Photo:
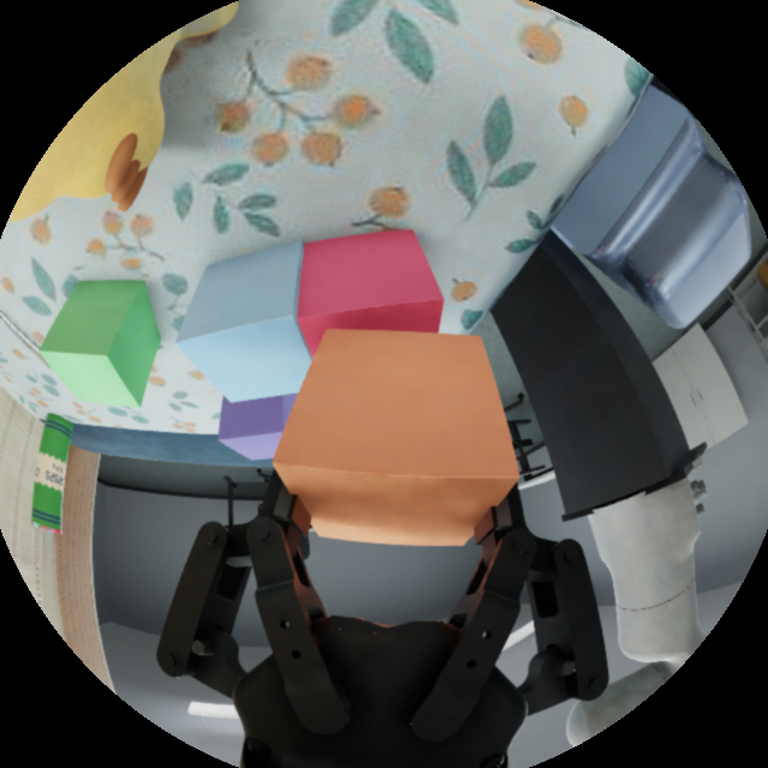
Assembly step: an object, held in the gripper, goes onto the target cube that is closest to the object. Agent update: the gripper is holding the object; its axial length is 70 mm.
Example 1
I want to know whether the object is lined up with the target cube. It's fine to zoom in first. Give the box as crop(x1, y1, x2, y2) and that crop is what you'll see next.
crop(230, 260, 570, 600)
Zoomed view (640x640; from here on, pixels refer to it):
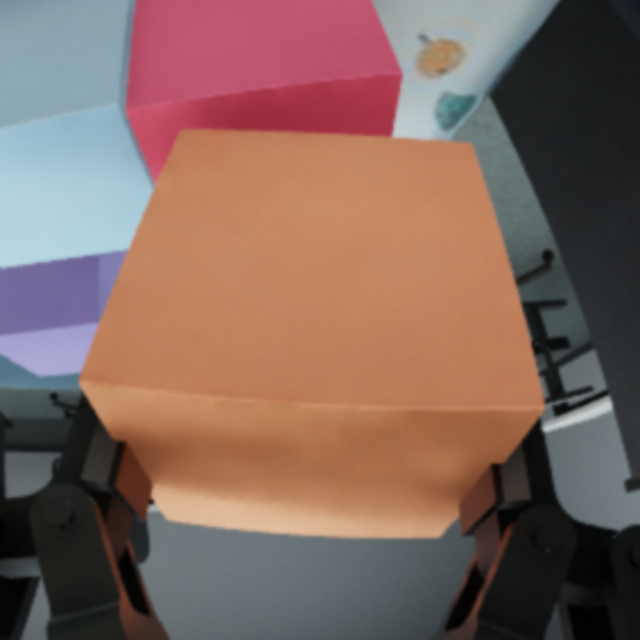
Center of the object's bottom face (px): (321, 241)
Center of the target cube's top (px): (273, 173)
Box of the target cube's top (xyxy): [123, 72, 405, 247]
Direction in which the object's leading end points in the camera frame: [0.08, -0.68, 0.73]
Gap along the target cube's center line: 25 mm
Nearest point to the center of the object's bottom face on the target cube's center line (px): (285, 245)
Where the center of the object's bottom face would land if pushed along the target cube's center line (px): (306, 170)
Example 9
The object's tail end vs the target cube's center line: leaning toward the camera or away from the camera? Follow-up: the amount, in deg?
18.6° toward
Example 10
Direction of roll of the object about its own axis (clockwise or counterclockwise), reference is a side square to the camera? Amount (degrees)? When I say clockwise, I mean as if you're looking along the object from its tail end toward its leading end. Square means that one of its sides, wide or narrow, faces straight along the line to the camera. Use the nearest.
0.2° counterclockwise
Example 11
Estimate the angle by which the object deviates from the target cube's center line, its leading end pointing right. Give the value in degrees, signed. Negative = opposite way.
10.6
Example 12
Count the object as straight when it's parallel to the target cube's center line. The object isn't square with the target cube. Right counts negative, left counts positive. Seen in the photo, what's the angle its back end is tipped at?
10.6°
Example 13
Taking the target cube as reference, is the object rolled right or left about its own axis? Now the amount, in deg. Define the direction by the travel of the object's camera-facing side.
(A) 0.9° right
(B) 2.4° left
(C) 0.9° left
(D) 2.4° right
D
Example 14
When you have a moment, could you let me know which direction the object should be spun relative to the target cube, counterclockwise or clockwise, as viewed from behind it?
Counterclockwise
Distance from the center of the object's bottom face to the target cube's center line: 10 mm
